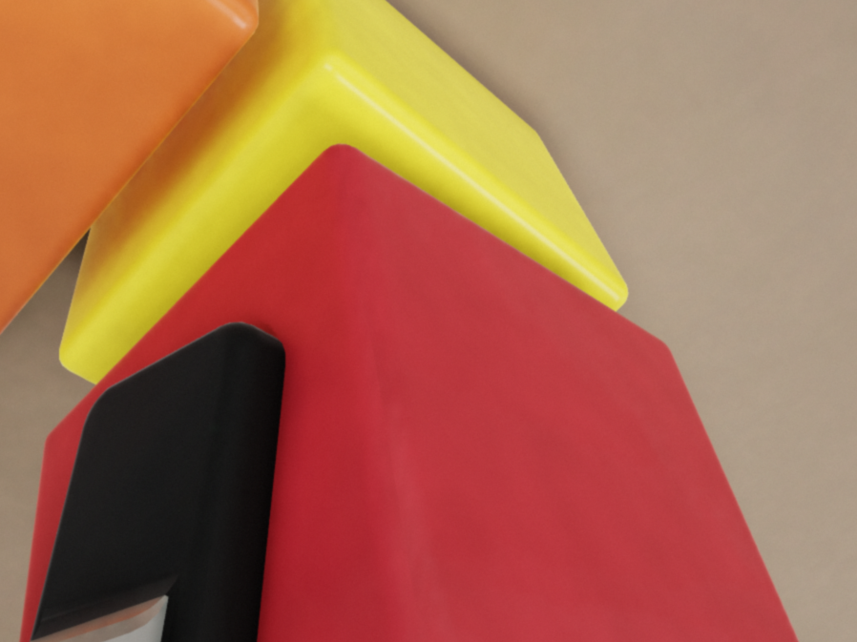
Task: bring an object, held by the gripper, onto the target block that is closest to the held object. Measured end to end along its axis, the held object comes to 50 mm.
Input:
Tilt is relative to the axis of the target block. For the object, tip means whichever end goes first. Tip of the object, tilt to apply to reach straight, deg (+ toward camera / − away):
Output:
-12°

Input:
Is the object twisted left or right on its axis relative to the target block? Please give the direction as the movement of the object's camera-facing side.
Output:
left

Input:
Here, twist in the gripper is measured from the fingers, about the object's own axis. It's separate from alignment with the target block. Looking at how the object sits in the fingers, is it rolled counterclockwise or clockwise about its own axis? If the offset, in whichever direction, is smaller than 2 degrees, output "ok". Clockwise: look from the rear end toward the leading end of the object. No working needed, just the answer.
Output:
counterclockwise

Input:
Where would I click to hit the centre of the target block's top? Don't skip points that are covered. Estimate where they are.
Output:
(355, 332)

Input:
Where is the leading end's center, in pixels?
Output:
(366, 384)

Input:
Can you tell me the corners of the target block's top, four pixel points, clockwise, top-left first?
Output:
(329, 48), (638, 299), (373, 539), (49, 368)

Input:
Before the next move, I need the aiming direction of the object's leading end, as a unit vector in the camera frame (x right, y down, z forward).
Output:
[-0.18, -0.70, 0.69]

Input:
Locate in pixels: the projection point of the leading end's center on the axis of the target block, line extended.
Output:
(363, 385)

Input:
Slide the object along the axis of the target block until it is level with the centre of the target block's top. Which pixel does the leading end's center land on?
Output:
(357, 332)
